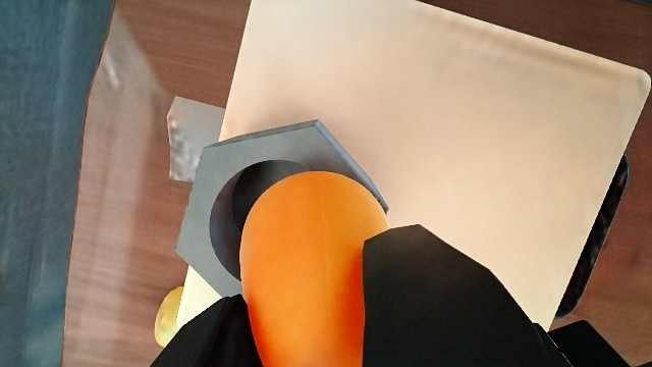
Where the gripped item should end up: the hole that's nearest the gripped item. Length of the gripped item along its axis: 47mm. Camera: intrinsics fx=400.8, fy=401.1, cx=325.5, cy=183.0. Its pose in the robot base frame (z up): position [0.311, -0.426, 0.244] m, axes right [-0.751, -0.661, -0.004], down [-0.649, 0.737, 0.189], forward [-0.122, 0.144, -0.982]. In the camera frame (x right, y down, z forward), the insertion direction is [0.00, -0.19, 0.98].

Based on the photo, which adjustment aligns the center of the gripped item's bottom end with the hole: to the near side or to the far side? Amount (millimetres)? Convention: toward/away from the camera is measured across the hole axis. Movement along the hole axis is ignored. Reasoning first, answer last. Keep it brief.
Leading end at (317, 236), hole at (280, 230)
Gap along the axis ≈ 5.6 mm
Pushed straight in, it lands at (318, 230)
Its miss has a component of 8.5 px to the near side
Scale that way ≈ 3.61 px/mm
Offset = 8.5 / 3.61 = 2.4 mm
Answer: far side, 2.4 mm
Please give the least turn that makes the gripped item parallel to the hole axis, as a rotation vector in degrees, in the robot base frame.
[8, 12, 0]
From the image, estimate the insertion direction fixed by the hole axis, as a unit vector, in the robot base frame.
[0.00, 0.00, -1.00]
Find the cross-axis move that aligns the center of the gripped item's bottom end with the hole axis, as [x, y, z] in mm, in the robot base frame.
[7.5, 6.7, 0.0]
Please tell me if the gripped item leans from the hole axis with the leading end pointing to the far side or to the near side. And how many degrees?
near side, 13°
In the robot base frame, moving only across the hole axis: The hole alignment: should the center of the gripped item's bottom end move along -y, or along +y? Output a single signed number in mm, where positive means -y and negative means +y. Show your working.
Move right ≈ -9.8 mm, along [-0.88, -0.47, 0.00]
Move to the far side ≈ 2.4 mm, along [-0.47, 0.88, 0.00]
y: -9.8 × -0.47 + 2.4 × 0.88 = 6.7 mm
Answer: -6.7
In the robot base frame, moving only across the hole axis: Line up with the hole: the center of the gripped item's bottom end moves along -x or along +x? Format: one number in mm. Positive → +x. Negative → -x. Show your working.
Move right ≈ -9.8 mm, along [-0.88, -0.47, 0.00]
Move to the far side ≈ 2.4 mm, along [-0.47, 0.88, 0.00]
x: -9.8 × -0.88 + 2.4 × -0.47 = 7.5 mm
Answer: 7.5
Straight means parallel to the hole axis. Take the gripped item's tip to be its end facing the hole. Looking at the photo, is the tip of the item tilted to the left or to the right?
To the left.
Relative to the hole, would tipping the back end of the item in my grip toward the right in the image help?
No
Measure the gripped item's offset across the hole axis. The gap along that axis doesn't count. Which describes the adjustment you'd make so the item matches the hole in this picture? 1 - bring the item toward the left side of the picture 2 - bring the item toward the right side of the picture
1
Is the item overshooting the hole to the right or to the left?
right
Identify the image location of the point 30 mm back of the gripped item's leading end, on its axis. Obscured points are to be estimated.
(325, 324)
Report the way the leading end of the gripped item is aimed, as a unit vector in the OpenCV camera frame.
[-0.07, -0.42, 0.91]
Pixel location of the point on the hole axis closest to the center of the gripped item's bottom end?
(277, 237)
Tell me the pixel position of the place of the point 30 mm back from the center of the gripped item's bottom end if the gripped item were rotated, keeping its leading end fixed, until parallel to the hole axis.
(313, 290)
